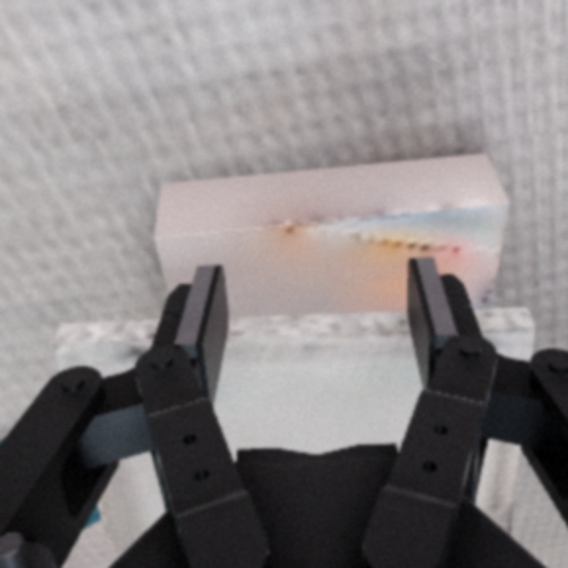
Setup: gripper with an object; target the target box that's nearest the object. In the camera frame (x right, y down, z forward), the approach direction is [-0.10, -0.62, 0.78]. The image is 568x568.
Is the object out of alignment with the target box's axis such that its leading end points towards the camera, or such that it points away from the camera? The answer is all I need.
Away
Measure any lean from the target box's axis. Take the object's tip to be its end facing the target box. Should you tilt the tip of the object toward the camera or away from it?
toward
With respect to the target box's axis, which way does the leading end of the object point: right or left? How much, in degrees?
4° right
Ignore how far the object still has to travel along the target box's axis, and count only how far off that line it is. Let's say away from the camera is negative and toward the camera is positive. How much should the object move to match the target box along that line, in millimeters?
+4 mm
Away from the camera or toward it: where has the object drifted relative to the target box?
Away from it
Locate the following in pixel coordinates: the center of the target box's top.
(337, 313)
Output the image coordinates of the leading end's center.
(305, 428)
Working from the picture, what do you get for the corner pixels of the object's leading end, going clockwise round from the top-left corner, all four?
(57, 317), (538, 305), (502, 518), (116, 529)
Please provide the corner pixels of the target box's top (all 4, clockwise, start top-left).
(151, 236), (510, 202), (482, 373), (194, 404)
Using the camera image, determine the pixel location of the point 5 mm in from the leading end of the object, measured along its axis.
(305, 441)
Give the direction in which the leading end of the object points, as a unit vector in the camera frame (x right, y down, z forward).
[-0.02, -0.51, 0.86]
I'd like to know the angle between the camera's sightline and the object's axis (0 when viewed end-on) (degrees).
50
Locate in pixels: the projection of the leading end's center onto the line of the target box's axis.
(352, 416)
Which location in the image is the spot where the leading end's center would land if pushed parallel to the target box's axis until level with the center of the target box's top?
(296, 324)
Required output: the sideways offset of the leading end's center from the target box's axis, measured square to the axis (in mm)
16
